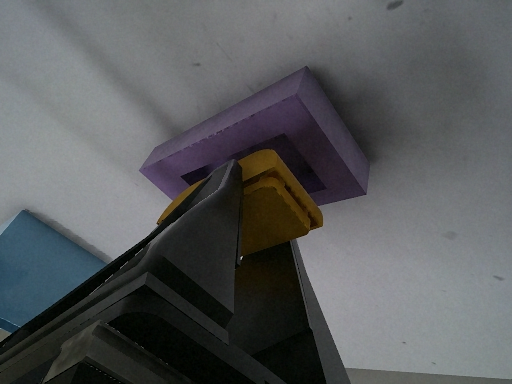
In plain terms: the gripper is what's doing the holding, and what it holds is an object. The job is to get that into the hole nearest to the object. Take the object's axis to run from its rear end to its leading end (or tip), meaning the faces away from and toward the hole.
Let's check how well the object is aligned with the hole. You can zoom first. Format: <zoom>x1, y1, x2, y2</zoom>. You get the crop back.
<zoom>100, 10, 380, 290</zoom>
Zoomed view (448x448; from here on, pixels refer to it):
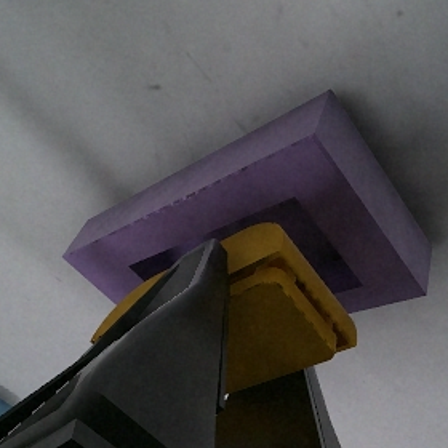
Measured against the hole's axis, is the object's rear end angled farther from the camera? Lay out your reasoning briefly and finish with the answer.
If it were straight, the object would be seen about 53° from end-on
It's seen about 43° from end-on
Its rear end leans 53 - 43 = 10° closer to the camera, so its leading end points farther from the camera
Answer: no
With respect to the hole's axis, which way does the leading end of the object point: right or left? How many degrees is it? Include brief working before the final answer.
Leading end at [231, 295]
10 mm back along its center line: [222, 319]
If it were straight, that would be at [219, 322]
The difference has a component of 1.4 px right
At about 3.76 px/mm, that's 1.4 / 3.76 = 0.4 mm
Its rear end leans asin(0.4 / 10) = 2° that way, so its leading end points left
Answer: 2° left
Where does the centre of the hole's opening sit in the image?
[237, 275]
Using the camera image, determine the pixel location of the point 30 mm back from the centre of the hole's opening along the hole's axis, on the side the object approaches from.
[202, 359]
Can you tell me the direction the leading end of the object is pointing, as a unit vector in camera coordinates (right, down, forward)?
[0.20, -0.64, 0.74]
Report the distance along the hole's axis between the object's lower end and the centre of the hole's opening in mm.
8.7 mm
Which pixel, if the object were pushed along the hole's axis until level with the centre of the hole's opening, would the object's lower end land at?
[240, 273]
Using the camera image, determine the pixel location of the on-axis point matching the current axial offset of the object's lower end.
[227, 297]
